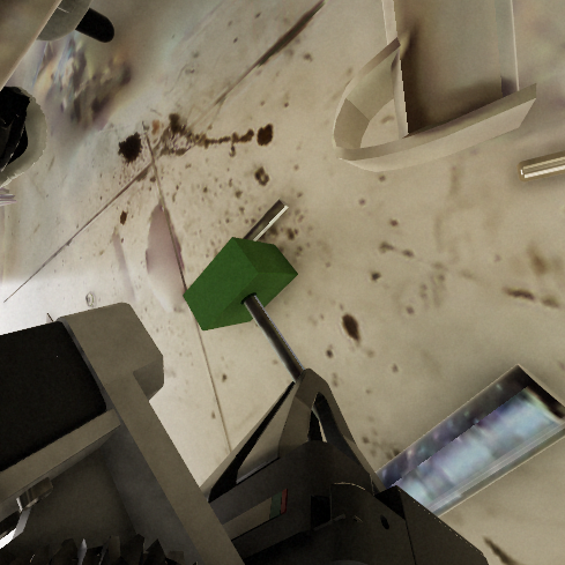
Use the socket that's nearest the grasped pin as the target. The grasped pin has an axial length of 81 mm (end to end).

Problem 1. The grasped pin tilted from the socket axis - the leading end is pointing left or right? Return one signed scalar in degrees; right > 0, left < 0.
1
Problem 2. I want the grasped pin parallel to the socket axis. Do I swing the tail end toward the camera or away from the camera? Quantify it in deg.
Toward, 1°
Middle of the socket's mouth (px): x=248, y=298
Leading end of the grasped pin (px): x=250, y=299
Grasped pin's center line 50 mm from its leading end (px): x=297, y=372
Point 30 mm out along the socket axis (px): x=276, y=339
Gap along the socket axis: 1.1 mm
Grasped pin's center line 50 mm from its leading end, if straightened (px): x=298, y=371
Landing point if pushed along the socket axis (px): x=249, y=298
